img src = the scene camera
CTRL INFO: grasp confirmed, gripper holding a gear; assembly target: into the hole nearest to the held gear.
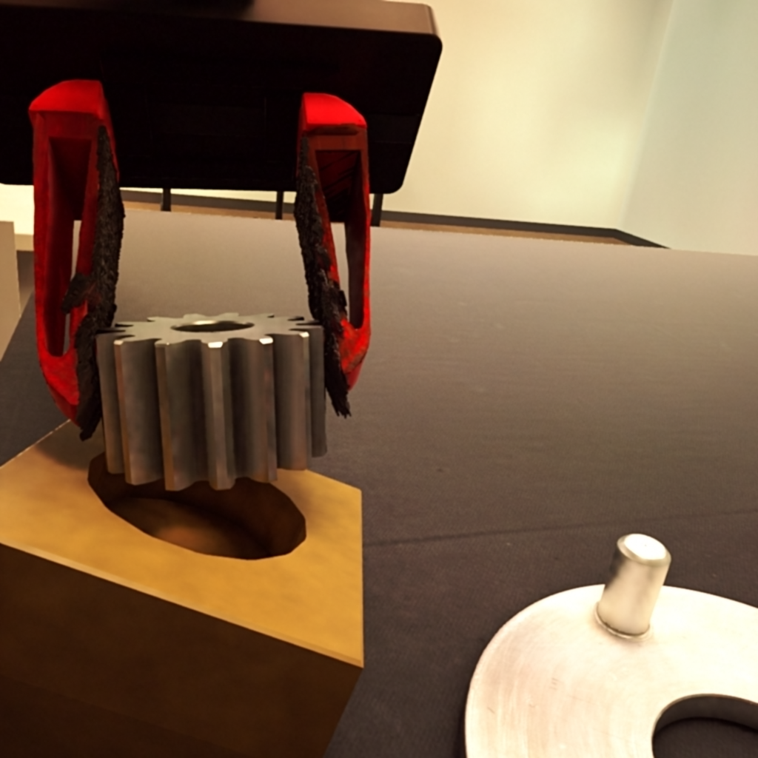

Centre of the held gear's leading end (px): [219, 452]
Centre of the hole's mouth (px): [202, 495]
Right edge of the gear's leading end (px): [327, 448]
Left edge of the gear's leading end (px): [109, 456]
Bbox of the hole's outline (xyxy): [87, 444, 306, 559]
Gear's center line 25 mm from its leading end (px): [213, 327]
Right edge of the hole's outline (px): [307, 530]
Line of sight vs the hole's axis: 65°
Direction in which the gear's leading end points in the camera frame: [0.01, 0.98, 0.21]
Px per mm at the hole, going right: 5.1
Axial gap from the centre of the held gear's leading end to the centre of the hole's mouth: 8.8 mm
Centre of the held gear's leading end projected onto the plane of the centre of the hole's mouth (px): [205, 491]
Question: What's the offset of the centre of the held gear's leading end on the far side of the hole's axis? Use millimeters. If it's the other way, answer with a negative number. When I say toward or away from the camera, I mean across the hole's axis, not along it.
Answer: 2.2
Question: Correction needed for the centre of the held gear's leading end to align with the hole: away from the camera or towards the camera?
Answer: Towards
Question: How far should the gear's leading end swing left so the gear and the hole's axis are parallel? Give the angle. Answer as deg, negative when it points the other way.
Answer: 22
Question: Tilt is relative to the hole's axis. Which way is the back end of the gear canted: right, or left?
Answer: It's canted left.
